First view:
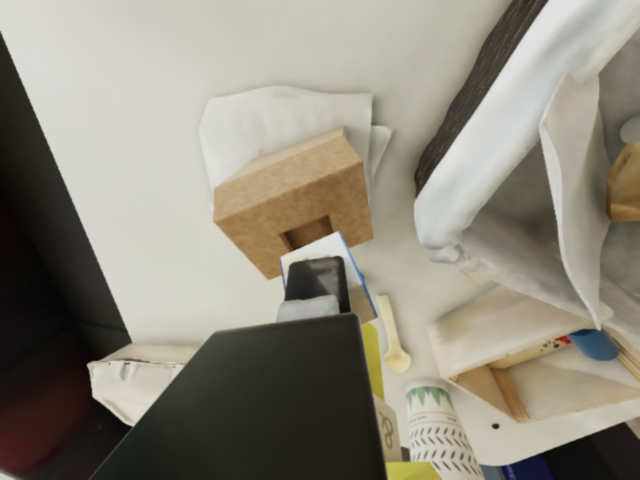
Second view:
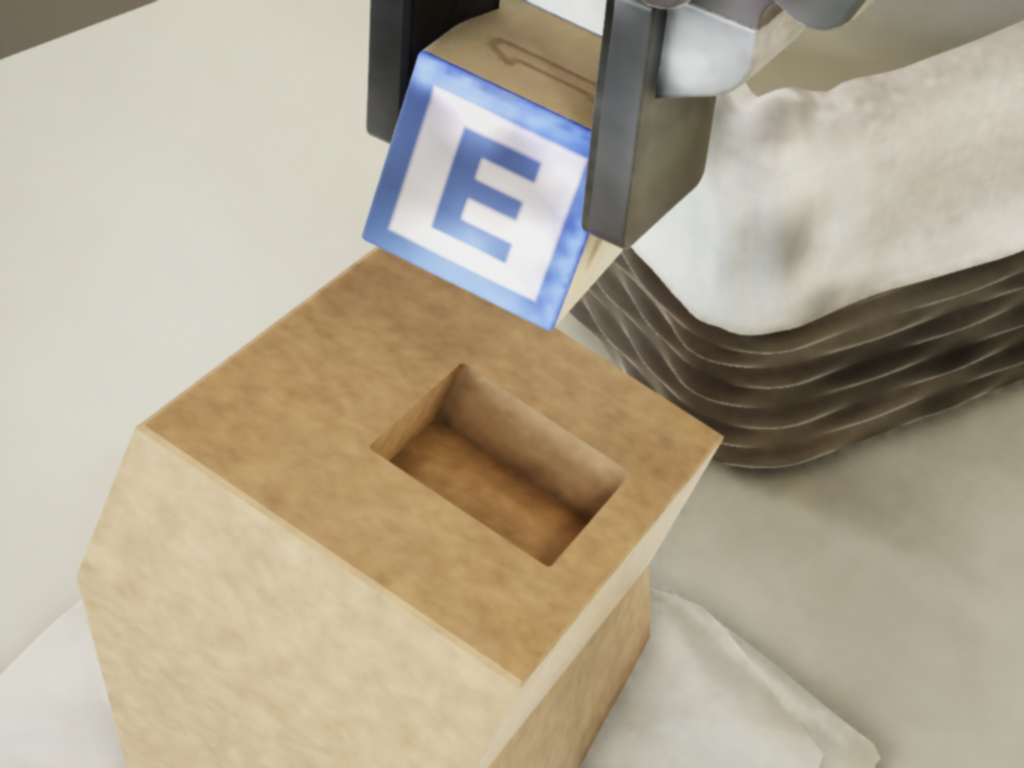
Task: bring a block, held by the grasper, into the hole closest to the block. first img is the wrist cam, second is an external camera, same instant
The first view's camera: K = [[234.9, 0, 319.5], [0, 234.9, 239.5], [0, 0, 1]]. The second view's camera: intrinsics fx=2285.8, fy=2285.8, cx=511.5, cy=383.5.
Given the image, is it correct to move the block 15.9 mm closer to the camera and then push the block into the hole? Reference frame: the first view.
No. That move goes the wrong way. Tilt the block's tail end 6° farther from the camera, pivoting on its leading end. Roll it 3° clockwise, as seen from its tail end. Move the block 15.9 mm farther from the camera. Then slide it straight in.
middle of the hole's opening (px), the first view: (311, 240)
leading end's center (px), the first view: (319, 262)
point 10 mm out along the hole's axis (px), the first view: (315, 252)
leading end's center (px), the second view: (494, 246)
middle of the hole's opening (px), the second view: (503, 460)
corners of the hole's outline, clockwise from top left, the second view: (367, 447), (462, 362), (631, 472), (549, 568)
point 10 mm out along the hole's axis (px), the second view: (529, 410)
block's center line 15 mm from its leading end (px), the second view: (526, 157)
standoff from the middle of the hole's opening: 29.2 mm
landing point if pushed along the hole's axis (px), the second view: (421, 397)
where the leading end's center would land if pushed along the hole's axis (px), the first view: (306, 222)
